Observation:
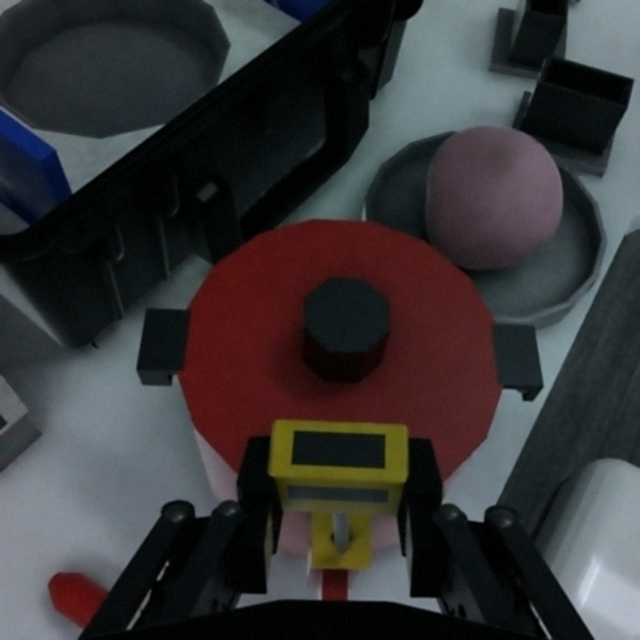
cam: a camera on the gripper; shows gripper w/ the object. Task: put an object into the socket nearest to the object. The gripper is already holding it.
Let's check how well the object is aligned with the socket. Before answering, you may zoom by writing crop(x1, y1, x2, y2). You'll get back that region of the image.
crop(310, 510, 420, 620)
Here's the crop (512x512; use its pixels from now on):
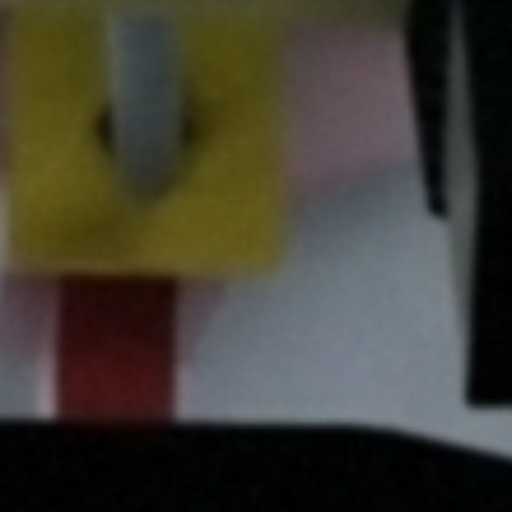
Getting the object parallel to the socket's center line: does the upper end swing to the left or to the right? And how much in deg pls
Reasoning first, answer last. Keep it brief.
Lower end at (149, 193)
30 mm back along its center line: (144, 34)
If it were straight, that would be at (188, 74)
The difference has a component of 42.9 px to the left
At about 17.55 px/mm, that's 42.9 / 17.55 = 2.4 mm
Its upper end leans asin(2.4 / 30) = 5° that way, so its lower end points to the right
Answer: Right, 5 degrees
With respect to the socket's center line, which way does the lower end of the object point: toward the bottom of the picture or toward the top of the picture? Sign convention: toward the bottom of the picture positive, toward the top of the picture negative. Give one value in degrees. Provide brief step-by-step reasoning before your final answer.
Lower end at (149, 193)
30 mm back along its center line: (144, 34)
If it were straight, that would be at (188, 74)
The difference has a component of 39.6 px toward the top of the picture
At about 17.71 px/mm, that's 39.6 / 17.71 = 2.2 mm
Its upper end leans asin(2.2 / 30) = 4° that way, so its lower end points toward the bottom of the picture
Answer: 4
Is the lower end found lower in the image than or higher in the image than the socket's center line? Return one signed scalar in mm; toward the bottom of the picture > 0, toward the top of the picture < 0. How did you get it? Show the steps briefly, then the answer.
Lower end at (149, 193), socket at (145, 124)
Gap along the axis ≈ 1.8 mm
Pushed straight in, it lands at (147, 200)
Its miss has a component of 75.7 px toward the bottom of the picture
Scale that way ≈ 15.66 px/mm
Offset = 75.7 / 15.66 = 4.8 mm
Answer: 4.8
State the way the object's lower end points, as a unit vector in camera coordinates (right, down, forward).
[0.04, 0.57, 0.82]
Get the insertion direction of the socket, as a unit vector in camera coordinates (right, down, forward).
[-0.05, 0.51, 0.86]
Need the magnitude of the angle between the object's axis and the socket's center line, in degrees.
6 degrees
